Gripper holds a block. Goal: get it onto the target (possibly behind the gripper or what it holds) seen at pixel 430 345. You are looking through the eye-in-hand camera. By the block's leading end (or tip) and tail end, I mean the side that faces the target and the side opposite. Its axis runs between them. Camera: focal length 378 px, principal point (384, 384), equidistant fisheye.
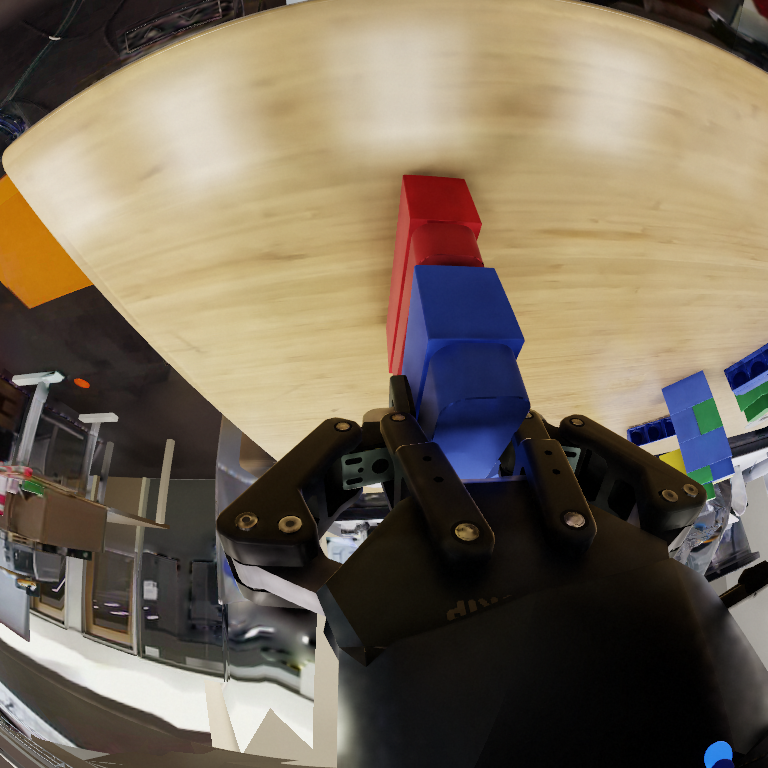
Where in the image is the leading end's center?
(433, 372)
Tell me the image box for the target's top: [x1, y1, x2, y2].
[392, 253, 490, 399]
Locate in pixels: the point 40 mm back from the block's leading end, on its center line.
(445, 445)
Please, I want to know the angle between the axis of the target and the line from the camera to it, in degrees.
56°
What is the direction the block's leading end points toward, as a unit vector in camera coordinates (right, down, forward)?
[-0.06, -0.80, 0.60]
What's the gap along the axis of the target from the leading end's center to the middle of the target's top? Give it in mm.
16.1 mm
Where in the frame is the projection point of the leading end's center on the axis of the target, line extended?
(433, 372)
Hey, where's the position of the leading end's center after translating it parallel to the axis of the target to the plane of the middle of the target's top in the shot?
(429, 345)
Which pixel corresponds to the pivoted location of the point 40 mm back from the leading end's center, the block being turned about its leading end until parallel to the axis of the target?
(442, 450)
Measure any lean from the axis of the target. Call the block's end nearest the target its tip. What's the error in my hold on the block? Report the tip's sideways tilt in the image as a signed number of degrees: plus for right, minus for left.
-2°
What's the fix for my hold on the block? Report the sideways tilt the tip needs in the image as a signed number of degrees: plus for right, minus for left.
2°
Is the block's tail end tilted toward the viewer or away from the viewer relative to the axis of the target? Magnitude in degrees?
toward, 8°
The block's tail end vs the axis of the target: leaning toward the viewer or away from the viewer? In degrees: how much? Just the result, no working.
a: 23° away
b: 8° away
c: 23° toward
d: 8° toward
d
